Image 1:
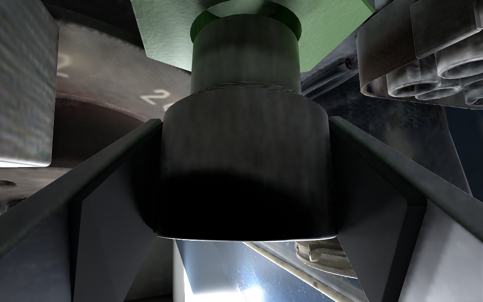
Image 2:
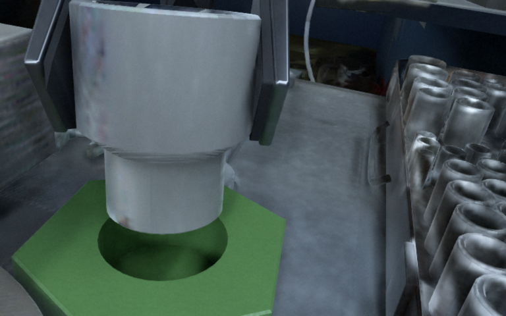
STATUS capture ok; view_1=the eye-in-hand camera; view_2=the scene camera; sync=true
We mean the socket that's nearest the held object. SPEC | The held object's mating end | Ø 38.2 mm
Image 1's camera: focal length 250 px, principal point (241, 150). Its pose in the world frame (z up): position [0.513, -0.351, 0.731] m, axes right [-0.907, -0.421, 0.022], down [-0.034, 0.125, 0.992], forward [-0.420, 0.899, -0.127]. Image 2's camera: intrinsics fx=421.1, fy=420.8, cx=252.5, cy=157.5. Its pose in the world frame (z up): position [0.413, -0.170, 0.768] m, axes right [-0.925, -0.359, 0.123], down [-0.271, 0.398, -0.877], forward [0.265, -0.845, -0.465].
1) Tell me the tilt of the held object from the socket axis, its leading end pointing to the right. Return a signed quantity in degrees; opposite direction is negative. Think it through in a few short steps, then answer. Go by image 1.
Leading end at (245, 52)
50 mm back along its center line: (245, 188)
If it were straight, that would be at (249, 188)
The difference has a component of 3.6 px to the left
At about 3.01 px/mm, that's 3.6 / 3.01 = 1.2 mm
Its tail end leans asin(1.2 / 50) = 1° that way, so its leading end points to the right
So: +1
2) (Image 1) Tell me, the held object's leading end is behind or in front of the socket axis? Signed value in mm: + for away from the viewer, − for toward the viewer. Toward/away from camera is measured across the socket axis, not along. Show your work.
Image 1: leading end at (245, 52), socket at (245, 38)
Image 2: leading end at (166, 206), socket at (164, 234)
Let g be the gap along the axis, d the offset away from image 1's camera, and s the offset to the right in image 1
s ≈ -0.2 mm
In image 1 it looks 4.7 mm out along the axis: 0.85 g + 0.52 d = 4.7
In image 2 it looks 9.4 mm out along the axis: 0.78 g - 0.63 d - 0.04 s = 9.4
Solving: g = 8.3 mm, d = -4.6 mm
So: -4.6
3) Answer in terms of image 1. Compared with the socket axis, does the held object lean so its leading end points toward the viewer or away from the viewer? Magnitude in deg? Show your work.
If it were straight, the held object would be seen about 61° from end-on
It's seen about 53° from end-on
Its tail end leans 61 - 53 = 8° toward the viewer, so its leading end points away from the viewer
So: 8° away
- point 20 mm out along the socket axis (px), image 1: (247, 87)
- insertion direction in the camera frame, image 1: [-0.02, -0.99, 0.13]
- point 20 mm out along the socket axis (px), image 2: (166, 184)
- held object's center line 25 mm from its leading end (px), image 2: (167, 136)
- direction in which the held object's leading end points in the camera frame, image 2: [-0.09, 0.93, 0.35]
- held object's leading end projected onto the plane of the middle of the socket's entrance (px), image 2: (165, 226)
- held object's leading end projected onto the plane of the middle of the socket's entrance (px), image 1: (245, 31)
